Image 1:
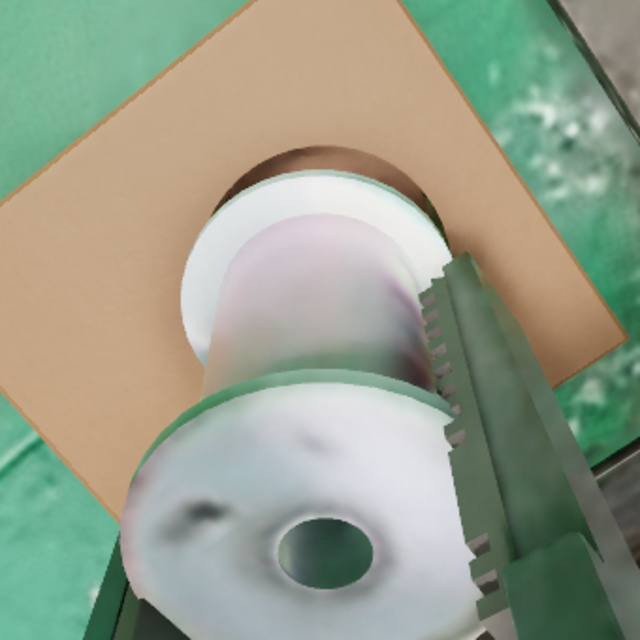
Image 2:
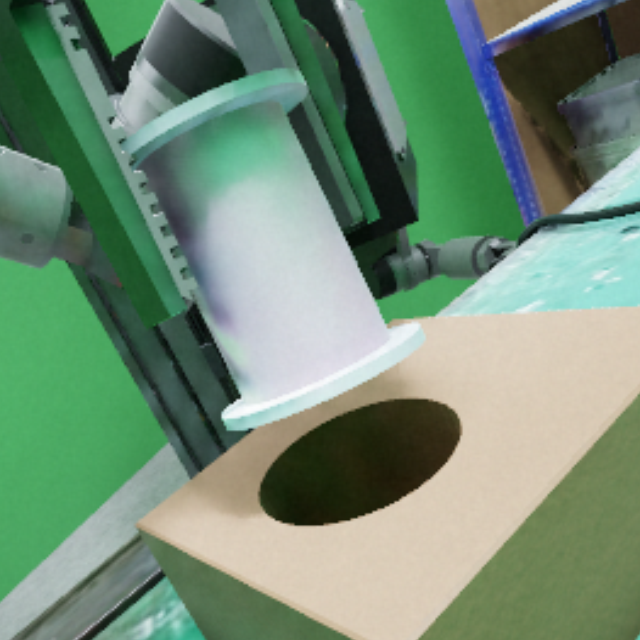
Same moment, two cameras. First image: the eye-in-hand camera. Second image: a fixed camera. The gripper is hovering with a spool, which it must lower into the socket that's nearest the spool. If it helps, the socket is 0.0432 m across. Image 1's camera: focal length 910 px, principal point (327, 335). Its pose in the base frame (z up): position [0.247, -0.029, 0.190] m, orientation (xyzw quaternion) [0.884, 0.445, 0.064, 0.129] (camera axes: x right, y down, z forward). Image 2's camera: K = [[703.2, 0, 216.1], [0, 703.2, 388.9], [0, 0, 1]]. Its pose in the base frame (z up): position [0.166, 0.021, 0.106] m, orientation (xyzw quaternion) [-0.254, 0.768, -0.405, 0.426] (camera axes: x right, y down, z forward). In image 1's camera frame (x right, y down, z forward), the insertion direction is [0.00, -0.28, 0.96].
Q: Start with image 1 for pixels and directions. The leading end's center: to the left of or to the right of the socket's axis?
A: Left

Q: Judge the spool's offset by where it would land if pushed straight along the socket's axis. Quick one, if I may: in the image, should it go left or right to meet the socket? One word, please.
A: right

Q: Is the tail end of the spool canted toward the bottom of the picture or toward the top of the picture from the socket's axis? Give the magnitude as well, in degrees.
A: 13° down

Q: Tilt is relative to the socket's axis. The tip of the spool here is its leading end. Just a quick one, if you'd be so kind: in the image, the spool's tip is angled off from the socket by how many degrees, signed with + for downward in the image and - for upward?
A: -13°

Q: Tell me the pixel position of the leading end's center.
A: (320, 300)

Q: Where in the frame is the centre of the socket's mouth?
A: (325, 273)

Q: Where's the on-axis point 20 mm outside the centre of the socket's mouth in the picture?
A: (324, 303)

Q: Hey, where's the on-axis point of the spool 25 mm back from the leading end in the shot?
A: (320, 390)

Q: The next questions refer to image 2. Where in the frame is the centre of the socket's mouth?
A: (355, 456)

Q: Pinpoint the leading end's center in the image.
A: (323, 381)

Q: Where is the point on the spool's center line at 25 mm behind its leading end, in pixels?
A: (267, 265)

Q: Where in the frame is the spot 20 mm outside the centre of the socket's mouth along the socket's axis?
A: (315, 373)

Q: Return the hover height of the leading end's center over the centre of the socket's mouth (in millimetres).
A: 17.6

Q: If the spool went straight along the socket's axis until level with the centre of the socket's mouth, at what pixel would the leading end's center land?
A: (357, 454)

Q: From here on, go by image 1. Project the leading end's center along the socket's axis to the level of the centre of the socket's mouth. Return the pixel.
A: (321, 275)
